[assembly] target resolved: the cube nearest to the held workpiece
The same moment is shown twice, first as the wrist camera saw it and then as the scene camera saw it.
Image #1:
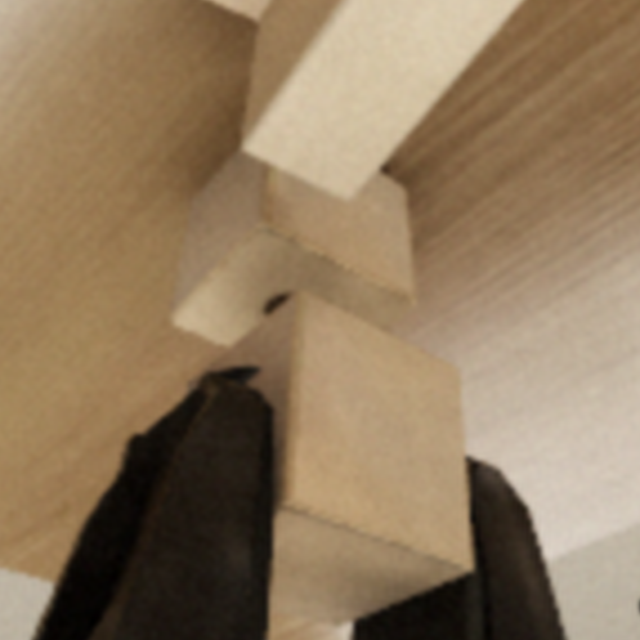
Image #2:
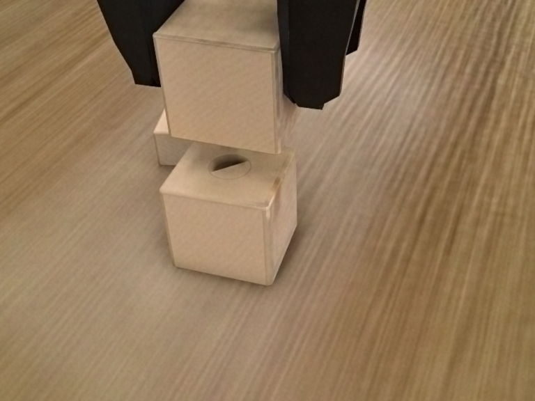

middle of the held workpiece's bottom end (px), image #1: [324, 374]
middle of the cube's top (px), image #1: [293, 315]
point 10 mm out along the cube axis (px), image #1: [290, 364]
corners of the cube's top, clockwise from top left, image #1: [262, 223], [423, 305], [317, 388], [163, 324]
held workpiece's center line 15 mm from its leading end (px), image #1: [321, 466]
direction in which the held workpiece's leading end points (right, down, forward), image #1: [-0.02, -0.74, 0.67]
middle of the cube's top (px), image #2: [229, 166]
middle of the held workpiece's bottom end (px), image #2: [242, 114]
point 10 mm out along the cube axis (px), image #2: [227, 136]
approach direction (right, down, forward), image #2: [0.04, 0.79, 0.62]
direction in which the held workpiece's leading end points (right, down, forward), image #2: [0.04, 0.75, 0.66]
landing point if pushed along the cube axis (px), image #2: [245, 157]
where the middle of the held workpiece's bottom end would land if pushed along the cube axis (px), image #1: [326, 304]
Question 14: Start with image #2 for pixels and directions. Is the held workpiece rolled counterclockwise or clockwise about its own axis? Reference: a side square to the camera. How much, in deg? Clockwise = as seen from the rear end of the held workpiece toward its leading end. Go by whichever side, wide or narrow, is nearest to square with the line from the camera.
23 degrees clockwise
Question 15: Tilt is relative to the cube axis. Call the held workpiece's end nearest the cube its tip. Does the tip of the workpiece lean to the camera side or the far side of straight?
It leans to the far side, by 3°.
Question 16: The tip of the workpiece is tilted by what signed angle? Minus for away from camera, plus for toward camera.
-3°
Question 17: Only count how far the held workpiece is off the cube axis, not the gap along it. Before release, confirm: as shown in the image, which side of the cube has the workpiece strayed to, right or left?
Right
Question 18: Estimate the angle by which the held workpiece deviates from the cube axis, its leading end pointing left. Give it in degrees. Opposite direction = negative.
0
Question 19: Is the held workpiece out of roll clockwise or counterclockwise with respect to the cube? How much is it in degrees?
1 degree clockwise
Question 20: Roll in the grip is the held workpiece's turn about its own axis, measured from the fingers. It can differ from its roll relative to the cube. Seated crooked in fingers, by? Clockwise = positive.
+2°
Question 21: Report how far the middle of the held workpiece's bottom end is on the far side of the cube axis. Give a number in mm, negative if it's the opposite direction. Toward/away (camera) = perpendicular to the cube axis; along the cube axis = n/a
4.0
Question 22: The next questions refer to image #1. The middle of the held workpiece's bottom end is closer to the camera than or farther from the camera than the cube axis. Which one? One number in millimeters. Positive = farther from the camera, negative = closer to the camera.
-3.0
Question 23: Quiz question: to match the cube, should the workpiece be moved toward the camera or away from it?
Away from it
